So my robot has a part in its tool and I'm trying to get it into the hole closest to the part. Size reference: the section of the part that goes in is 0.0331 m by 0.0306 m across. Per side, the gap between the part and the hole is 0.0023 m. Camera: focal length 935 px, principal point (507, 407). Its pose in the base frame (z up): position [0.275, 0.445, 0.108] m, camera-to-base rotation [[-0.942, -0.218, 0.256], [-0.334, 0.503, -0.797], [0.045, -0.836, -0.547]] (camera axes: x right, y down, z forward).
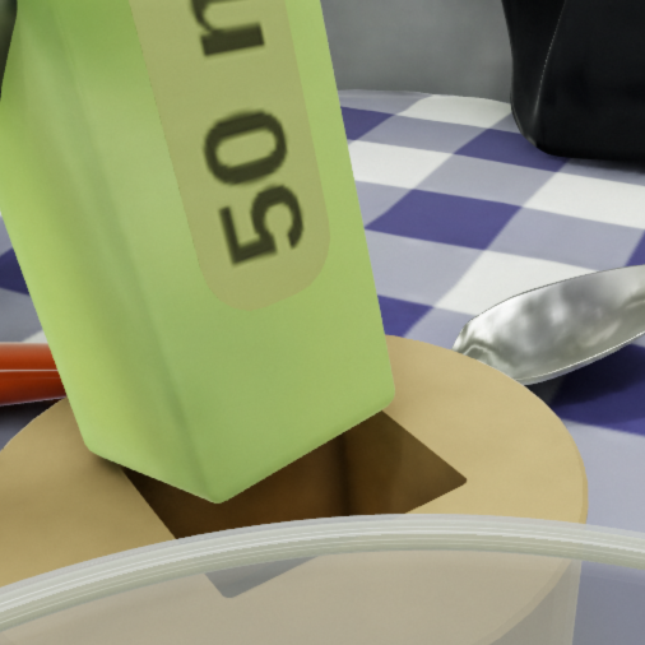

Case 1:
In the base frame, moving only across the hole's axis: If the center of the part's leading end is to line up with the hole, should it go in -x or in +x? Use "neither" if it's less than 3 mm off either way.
-x
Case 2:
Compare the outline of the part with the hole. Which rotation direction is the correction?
Clockwise
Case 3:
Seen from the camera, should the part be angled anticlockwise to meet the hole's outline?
No
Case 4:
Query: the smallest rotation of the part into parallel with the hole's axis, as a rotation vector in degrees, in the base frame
[-3, -11, 0]
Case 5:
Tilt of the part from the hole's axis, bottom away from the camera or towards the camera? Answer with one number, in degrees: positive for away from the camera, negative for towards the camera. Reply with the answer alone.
-9
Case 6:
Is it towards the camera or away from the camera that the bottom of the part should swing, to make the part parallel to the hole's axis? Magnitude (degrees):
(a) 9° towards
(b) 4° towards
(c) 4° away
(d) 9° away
d
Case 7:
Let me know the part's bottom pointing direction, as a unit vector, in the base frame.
[-0.19, 0.06, -0.98]
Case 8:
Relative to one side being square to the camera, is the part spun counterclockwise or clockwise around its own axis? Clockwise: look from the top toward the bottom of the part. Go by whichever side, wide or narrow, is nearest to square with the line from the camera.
counterclockwise
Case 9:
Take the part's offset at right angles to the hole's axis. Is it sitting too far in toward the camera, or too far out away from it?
Too far out away from it
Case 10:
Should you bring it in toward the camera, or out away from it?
In toward the camera
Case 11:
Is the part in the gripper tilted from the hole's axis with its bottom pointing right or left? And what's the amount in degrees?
right, 7°
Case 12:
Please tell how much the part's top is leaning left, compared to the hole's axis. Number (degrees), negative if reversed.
7
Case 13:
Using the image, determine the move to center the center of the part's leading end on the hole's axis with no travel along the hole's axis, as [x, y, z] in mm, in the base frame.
[-7.1, 0.9, 0.0]
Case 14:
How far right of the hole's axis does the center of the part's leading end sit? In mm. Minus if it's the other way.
-5
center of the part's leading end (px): (248, 434)
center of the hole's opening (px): (291, 469)
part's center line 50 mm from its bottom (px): (147, 58)
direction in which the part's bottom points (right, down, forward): [0.11, 0.89, 0.44]
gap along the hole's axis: 3 mm
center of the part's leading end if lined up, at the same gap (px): (289, 449)
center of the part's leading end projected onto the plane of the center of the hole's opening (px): (250, 453)
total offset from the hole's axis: 7 mm
